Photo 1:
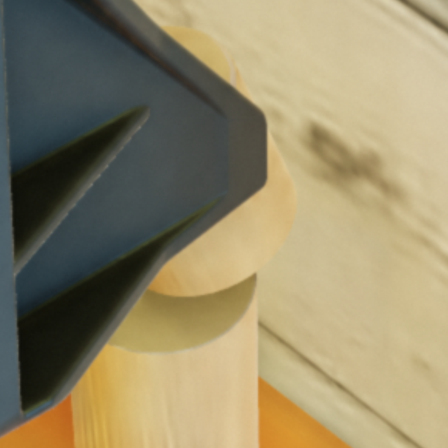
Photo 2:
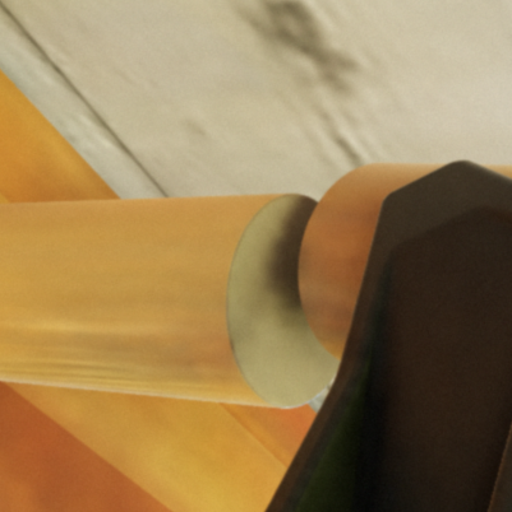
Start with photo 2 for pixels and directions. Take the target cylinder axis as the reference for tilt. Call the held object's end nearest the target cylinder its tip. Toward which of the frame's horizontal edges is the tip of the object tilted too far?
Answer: Toward the top edge
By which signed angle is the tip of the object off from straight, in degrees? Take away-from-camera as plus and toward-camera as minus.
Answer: +17°
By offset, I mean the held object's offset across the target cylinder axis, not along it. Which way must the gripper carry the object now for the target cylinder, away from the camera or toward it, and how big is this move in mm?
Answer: Toward the camera, 6.5 mm.
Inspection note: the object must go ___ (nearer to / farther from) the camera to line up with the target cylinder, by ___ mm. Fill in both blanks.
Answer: Nearer to, 6.5 mm
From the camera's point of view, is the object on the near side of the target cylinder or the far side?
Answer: The far side.
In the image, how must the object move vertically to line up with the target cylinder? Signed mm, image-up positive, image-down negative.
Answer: -5.0 mm
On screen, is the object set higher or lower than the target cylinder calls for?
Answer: higher
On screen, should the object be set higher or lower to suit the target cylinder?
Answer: lower
